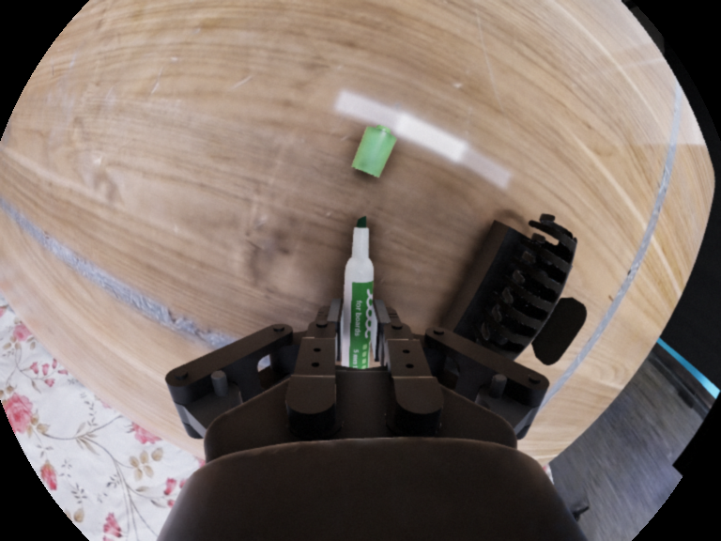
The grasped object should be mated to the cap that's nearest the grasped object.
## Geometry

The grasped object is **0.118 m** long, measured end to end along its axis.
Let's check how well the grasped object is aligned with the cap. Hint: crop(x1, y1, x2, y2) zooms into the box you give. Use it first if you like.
crop(280, 140, 430, 290)
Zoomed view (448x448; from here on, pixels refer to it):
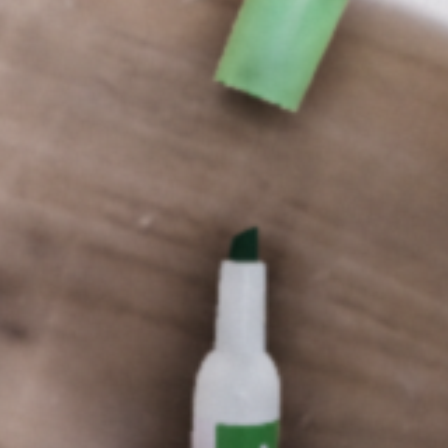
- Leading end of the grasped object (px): [249, 226]
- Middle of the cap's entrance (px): [254, 95]
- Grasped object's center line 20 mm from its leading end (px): [244, 335]
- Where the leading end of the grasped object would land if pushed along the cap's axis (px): [297, 113]
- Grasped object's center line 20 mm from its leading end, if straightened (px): [209, 324]
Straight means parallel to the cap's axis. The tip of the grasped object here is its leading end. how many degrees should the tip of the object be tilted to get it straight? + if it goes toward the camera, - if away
+8°
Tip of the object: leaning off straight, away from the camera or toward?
Away
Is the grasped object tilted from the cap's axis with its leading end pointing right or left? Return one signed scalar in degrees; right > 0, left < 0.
-20
